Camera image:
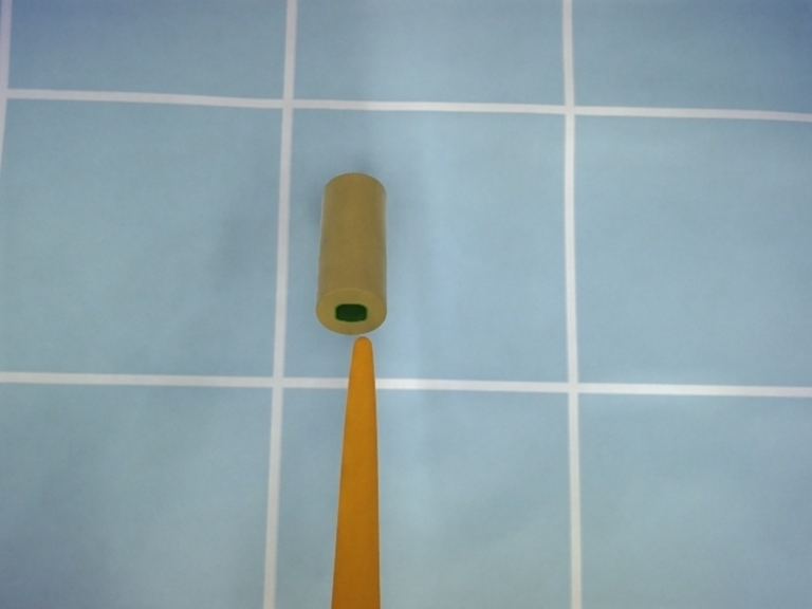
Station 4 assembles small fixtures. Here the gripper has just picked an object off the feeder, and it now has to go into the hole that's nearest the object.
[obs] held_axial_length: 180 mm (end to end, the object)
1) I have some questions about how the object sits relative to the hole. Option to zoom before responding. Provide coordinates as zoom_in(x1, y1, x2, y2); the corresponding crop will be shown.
zoom_in(210, 300, 410, 500)
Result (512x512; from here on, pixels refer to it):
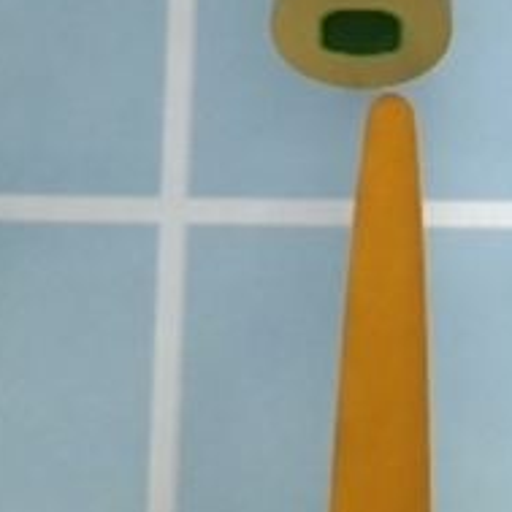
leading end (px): (391, 96)
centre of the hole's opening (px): (361, 33)
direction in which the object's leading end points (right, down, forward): [-0.01, -0.77, 0.63]
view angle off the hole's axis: 51 degrees
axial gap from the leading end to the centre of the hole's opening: 5.3 mm
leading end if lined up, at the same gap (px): (359, 80)
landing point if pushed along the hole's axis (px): (391, 49)

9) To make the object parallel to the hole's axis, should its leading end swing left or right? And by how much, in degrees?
0 degrees

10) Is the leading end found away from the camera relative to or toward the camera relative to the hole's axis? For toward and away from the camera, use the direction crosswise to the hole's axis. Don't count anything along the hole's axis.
away

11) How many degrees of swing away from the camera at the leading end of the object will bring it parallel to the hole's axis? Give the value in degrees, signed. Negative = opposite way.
1

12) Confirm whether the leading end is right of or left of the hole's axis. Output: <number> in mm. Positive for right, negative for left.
2.7

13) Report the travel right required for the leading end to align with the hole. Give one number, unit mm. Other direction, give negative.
-2.7
